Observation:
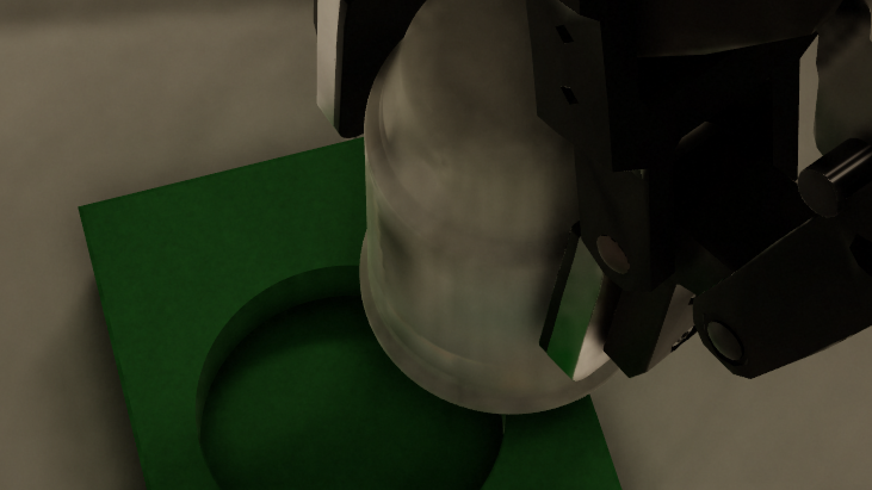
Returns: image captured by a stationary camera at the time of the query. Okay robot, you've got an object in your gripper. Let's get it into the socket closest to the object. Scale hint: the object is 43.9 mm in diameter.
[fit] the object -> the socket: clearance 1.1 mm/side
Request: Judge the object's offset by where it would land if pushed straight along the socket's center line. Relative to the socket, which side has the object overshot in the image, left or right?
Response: Right
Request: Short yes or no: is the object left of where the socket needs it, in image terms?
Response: No
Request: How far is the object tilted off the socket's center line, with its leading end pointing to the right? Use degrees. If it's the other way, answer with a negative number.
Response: 1
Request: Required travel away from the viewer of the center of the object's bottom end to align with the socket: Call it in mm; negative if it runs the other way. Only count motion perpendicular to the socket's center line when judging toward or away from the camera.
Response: -17.5
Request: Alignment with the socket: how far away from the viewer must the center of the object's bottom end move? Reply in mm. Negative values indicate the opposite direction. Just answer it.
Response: -17.5
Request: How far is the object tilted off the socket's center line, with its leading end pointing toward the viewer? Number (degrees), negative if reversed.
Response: -2
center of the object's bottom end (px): (508, 276)
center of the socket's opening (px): (350, 405)
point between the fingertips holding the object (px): (489, 217)
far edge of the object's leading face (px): (510, 143)
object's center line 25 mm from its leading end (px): (511, 206)
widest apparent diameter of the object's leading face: 298 px
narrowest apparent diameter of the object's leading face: 272 px
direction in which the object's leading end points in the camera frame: [0.06, 0.44, 0.90]
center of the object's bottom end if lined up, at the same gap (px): (349, 381)
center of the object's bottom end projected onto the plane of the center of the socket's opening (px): (506, 303)
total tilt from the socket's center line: 2°
